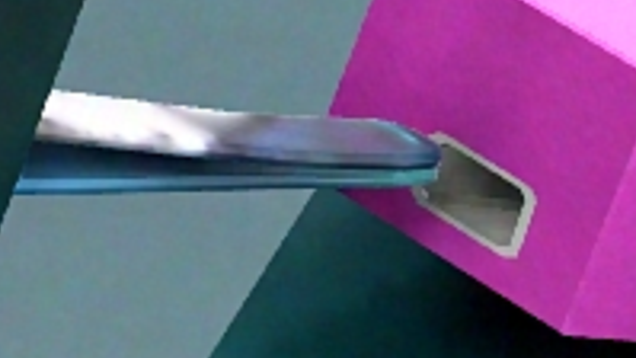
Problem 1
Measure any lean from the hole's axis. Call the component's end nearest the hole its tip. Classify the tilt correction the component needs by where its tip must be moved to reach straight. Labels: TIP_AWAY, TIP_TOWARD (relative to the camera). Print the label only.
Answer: TIP_AWAY
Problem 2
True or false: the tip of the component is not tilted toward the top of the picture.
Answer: False
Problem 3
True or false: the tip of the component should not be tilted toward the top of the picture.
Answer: True
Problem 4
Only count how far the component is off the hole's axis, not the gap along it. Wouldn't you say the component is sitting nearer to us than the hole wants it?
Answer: No
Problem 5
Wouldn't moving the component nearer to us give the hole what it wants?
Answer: Yes
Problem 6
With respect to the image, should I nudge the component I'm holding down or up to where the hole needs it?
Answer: down
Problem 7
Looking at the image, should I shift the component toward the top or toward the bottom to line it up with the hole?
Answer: Shift it toward the bottom of the image.
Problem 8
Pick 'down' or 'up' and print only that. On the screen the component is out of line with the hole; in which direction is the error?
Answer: up
